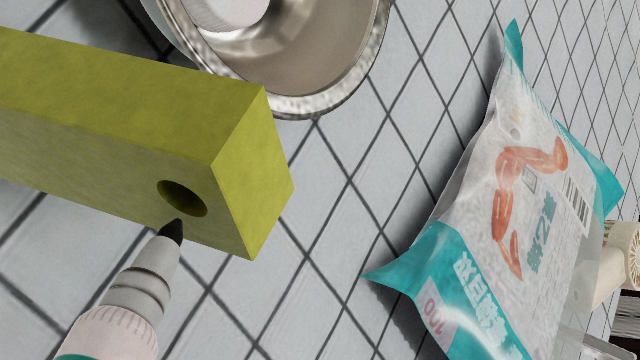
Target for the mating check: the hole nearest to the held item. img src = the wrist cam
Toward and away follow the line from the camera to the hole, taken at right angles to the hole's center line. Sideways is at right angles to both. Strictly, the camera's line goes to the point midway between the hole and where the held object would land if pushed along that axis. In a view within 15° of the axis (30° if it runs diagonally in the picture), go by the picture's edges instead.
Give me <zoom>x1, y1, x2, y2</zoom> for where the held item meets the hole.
<zoom>80, 130, 310, 360</zoom>
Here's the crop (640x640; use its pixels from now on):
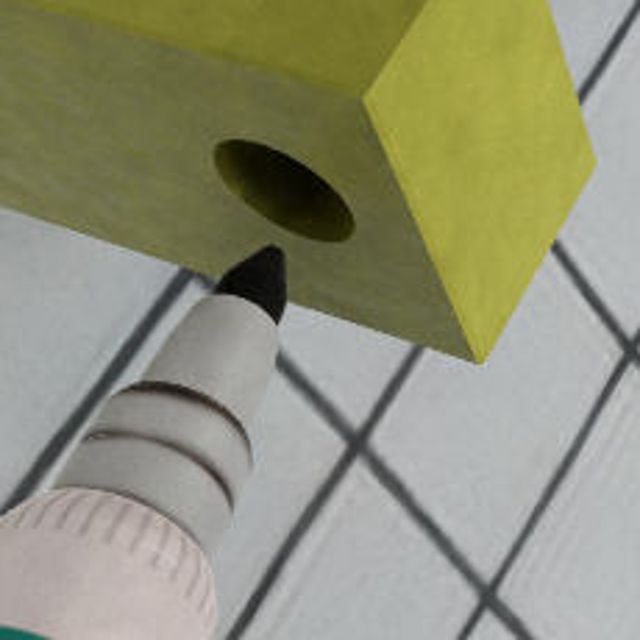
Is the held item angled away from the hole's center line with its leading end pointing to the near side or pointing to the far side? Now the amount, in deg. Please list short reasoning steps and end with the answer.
If it were straight, the held item would be seen about 68° from end-on
It's seen about 51° from end-on
Its rear end leans 68 - 51 = 17° to the near side, so its leading end points to the far side
=> Far side, 17°
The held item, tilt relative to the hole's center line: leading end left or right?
Left
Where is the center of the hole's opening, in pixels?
(283, 192)
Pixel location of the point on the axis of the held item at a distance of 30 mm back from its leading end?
(111, 565)
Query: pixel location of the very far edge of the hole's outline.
(266, 218)
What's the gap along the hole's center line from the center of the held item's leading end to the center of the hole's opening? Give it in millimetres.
3.9 mm
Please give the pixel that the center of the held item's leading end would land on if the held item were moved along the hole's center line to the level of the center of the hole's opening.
(300, 212)
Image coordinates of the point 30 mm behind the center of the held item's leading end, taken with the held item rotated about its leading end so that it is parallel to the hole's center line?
(54, 588)
